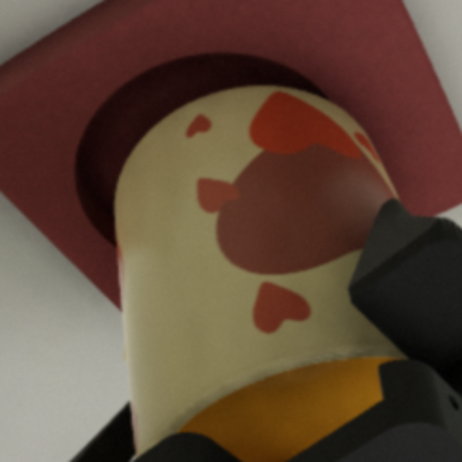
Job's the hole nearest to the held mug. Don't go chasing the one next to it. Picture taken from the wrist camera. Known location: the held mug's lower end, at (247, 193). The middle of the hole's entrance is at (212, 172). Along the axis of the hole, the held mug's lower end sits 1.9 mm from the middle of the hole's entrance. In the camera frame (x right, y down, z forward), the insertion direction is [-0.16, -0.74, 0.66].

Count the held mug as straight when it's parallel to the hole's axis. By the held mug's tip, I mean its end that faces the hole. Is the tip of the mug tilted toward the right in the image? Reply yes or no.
no
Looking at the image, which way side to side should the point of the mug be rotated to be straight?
Right
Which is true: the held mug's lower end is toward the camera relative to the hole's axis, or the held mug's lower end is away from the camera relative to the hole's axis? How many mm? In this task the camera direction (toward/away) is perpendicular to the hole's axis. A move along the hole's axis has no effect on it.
Away, 9 mm
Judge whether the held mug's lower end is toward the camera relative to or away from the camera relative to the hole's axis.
Away
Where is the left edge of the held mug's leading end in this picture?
(120, 223)
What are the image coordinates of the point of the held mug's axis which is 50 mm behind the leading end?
(280, 315)
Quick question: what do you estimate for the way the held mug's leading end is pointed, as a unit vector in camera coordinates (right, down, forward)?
[-0.19, -0.74, 0.65]
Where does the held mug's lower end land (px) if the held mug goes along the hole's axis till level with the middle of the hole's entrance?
(246, 189)
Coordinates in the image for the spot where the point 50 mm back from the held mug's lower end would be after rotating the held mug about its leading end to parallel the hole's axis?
(274, 315)
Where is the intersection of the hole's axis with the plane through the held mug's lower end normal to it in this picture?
(213, 176)
